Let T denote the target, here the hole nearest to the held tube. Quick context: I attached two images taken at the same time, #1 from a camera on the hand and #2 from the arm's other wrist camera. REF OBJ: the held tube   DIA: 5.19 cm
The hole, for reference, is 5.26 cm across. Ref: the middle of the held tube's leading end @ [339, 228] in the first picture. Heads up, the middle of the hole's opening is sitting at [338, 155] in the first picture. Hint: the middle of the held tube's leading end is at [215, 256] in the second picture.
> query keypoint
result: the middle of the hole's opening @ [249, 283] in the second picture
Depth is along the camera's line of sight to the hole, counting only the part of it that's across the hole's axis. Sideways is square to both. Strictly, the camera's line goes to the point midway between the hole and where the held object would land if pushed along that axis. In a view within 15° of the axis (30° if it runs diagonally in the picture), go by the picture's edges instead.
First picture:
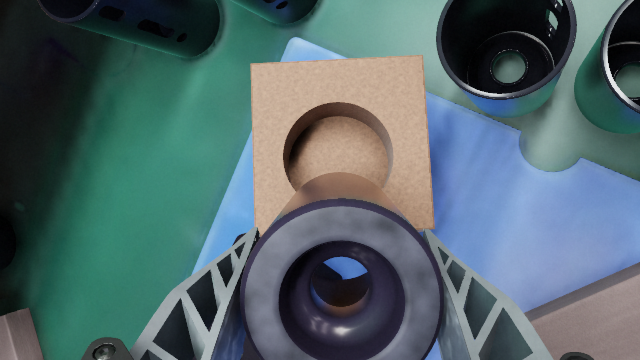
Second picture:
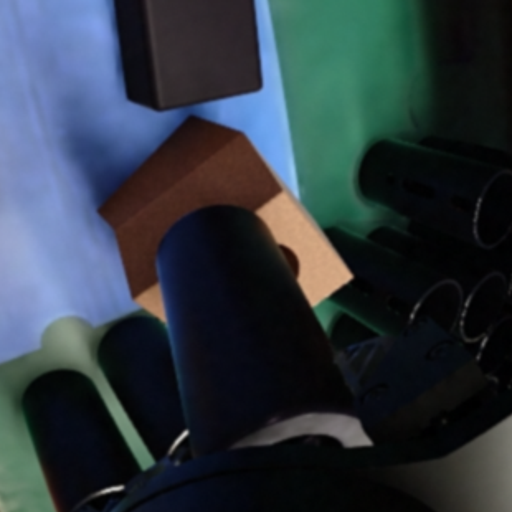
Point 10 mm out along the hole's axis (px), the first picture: [338, 152]
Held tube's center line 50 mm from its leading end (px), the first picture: [340, 251]
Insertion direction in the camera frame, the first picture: [0.03, 0.13, 0.99]
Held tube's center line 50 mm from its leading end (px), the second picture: [242, 331]
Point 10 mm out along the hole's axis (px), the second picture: [256, 298]
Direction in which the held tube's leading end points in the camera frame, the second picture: [-0.15, -0.35, 0.92]
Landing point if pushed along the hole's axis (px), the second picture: [212, 248]
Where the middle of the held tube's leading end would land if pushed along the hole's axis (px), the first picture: [339, 228]

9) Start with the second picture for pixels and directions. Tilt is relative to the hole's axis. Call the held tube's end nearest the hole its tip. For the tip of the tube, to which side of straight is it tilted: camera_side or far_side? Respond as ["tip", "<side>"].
["tip", "far_side"]

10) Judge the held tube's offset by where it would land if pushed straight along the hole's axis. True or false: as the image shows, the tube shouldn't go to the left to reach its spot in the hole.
True

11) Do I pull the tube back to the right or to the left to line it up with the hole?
right

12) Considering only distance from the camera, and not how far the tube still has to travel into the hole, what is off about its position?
It is too close to the camera

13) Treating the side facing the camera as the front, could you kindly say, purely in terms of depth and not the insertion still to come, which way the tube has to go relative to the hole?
Toward the back

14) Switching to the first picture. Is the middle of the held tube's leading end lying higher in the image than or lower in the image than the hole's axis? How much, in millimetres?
Lower, 35 mm

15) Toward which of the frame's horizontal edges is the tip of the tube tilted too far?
Toward the top edge

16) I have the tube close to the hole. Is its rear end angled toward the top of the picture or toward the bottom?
Bottom
